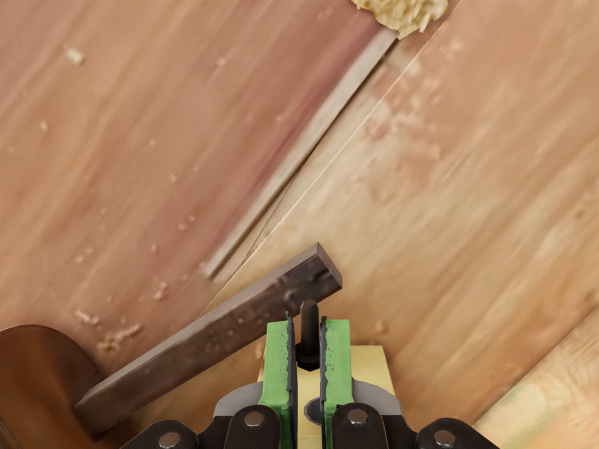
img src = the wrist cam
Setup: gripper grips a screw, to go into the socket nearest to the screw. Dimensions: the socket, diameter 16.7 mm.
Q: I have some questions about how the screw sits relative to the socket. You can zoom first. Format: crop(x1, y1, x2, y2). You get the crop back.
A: crop(210, 239, 420, 449)
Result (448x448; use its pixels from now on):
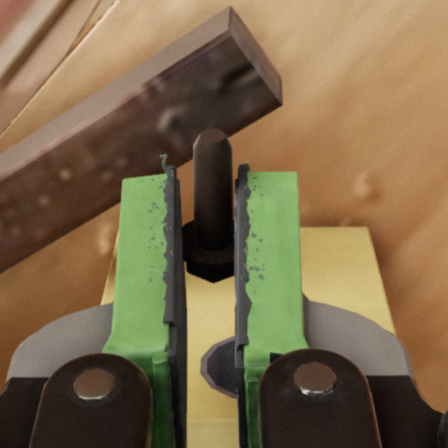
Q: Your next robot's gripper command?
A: Swing the screw's back end 11° away from the camera, pivoting on its leading end. Shift the screw 6.5 mm right and 10.0 mm away from the camera. Then slide it straight in.
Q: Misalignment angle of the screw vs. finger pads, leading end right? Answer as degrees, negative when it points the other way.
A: -1
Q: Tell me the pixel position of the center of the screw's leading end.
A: (214, 264)
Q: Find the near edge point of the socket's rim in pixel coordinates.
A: (259, 397)
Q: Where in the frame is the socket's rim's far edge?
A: (256, 336)
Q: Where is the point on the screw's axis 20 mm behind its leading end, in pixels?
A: (212, 150)
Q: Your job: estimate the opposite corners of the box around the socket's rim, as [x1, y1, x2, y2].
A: [206, 336, 308, 397]
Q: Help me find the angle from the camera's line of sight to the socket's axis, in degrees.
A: 56°
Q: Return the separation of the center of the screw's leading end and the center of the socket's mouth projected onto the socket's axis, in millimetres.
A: 23.6 mm
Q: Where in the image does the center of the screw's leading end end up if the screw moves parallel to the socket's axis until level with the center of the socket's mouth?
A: (217, 404)
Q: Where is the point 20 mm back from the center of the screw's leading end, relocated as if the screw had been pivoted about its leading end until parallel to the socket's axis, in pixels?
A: (211, 137)
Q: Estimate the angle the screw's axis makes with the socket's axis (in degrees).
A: 11°
